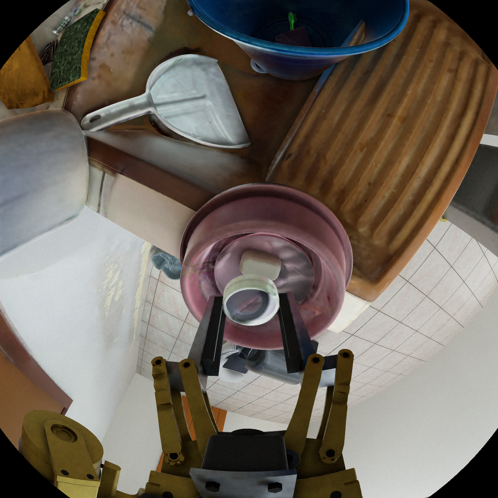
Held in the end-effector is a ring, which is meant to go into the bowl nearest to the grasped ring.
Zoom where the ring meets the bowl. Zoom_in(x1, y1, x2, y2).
zoom_in(100, 120, 360, 380)
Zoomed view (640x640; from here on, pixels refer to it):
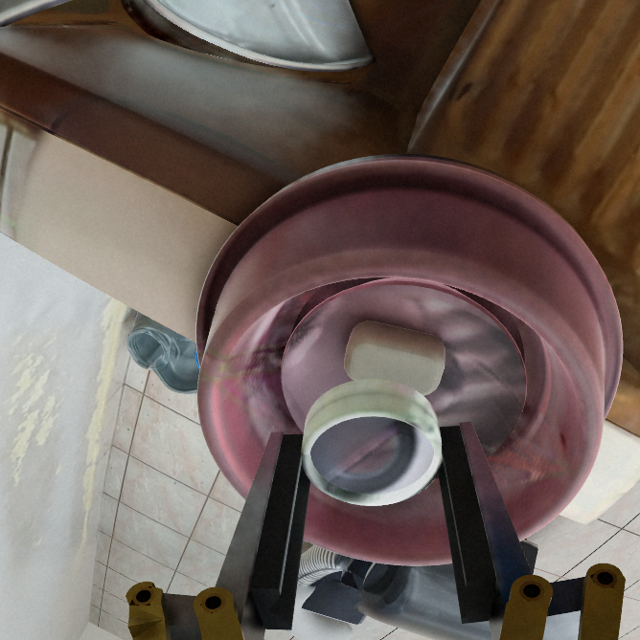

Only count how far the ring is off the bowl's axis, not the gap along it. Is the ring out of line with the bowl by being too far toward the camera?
Yes

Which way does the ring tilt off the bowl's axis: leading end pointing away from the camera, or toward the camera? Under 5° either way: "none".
none

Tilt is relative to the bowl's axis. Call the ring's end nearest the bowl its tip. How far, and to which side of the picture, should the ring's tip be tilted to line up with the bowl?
8° to the right

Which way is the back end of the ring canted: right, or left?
It's canted right.

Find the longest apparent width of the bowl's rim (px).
367

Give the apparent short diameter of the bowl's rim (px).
280

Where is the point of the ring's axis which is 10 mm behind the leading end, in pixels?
(372, 449)

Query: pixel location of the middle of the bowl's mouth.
(394, 451)

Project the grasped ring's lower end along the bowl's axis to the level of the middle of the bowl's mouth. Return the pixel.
(375, 413)

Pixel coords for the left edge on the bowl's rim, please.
(215, 417)

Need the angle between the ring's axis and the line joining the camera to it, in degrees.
43

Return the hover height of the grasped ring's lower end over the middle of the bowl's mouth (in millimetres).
9.8

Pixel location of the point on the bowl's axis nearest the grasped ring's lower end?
(392, 468)

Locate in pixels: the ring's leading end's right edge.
(437, 434)

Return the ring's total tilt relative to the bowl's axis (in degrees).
8
